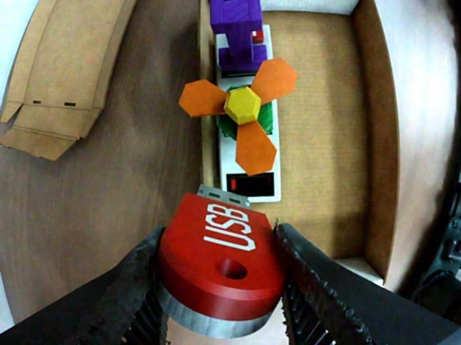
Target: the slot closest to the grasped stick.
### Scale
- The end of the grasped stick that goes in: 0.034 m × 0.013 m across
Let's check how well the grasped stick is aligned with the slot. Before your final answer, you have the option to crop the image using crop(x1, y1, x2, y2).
crop(70, 135, 280, 345)
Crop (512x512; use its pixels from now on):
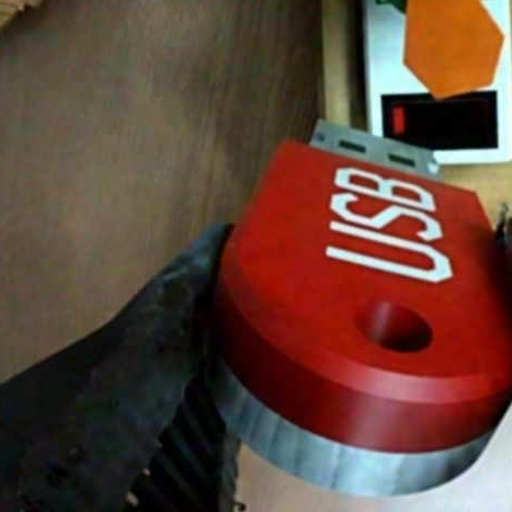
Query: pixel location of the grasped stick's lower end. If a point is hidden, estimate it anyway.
[370, 154]
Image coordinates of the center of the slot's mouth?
[439, 121]
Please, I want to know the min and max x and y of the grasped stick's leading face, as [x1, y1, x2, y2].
[308, 117, 432, 188]
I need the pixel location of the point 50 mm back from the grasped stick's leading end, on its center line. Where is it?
[369, 232]
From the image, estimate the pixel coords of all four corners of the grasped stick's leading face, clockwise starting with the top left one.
[319, 117], [432, 150], [419, 188], [308, 158]
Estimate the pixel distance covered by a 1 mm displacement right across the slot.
2.7
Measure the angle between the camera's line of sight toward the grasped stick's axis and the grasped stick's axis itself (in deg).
18°
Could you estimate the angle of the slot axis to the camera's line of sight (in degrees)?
8°
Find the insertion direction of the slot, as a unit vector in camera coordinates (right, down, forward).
[0.12, -0.08, 0.99]
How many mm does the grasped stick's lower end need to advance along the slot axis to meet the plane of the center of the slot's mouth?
Hard to tell when looking along the axis: about 34 to 55 mm. A look from the side would settle it.
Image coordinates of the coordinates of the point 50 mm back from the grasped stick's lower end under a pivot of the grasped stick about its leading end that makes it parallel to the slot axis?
[332, 201]
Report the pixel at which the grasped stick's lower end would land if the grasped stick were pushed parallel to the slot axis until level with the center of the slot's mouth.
[390, 129]
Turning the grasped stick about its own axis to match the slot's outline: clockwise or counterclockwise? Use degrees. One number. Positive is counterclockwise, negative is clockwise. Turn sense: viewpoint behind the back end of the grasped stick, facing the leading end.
20
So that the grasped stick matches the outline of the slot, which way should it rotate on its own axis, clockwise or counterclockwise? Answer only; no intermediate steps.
Counterclockwise
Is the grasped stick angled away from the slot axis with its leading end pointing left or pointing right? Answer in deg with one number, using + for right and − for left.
-8
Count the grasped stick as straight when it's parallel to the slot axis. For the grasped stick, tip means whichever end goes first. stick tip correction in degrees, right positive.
8
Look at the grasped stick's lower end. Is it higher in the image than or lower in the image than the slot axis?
Lower
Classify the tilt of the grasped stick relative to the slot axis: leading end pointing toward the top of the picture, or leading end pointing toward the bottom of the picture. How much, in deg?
Up, 7°
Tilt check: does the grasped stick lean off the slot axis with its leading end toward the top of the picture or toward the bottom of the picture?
Up
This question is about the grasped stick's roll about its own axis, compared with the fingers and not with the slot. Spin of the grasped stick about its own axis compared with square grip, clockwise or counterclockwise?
Clockwise
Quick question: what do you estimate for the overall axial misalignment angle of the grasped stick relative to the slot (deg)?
11°
